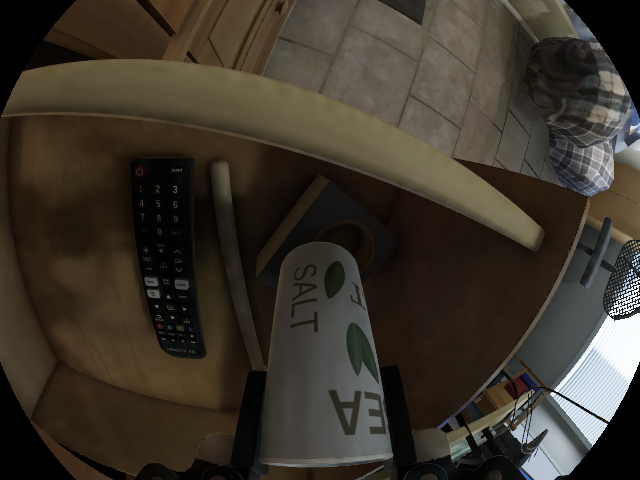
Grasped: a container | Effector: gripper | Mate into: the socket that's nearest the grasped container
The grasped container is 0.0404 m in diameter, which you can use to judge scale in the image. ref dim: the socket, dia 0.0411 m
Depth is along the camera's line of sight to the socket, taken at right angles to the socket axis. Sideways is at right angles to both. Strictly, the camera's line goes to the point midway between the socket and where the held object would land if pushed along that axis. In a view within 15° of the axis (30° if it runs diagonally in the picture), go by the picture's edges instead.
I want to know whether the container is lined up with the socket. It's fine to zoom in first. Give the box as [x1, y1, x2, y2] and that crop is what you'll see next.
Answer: [230, 130, 580, 480]
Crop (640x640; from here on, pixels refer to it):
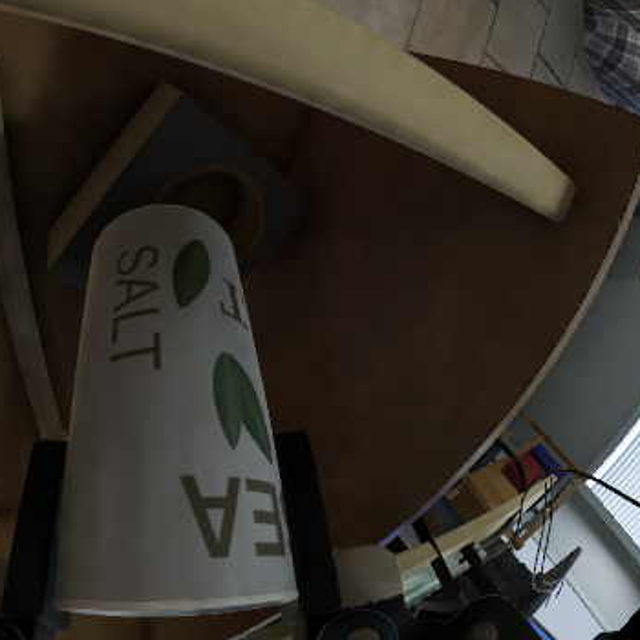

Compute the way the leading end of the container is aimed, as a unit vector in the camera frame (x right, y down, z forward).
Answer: [-0.03, -0.55, 0.83]

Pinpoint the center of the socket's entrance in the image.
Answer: [206, 226]

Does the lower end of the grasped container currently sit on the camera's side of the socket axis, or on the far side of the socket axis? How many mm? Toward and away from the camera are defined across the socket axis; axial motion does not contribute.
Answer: 12.7 mm to the camera's side

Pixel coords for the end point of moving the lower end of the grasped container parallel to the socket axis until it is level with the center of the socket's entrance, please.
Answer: [147, 223]

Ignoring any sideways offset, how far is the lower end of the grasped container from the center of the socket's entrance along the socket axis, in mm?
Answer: 23.8 mm

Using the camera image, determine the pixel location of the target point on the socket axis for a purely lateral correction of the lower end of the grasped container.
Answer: [230, 260]

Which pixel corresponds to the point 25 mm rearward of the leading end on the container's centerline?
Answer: [165, 325]

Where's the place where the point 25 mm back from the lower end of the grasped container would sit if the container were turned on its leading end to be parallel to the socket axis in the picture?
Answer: [186, 311]

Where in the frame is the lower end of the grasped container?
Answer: [162, 259]

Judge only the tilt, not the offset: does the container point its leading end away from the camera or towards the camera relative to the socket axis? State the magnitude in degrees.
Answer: 3.8 deg towards

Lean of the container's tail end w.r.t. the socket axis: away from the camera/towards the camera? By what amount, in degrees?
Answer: 3.8 deg away

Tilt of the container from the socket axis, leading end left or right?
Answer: right

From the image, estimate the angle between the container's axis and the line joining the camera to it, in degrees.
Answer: 41.2

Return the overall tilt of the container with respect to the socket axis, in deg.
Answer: 14.9
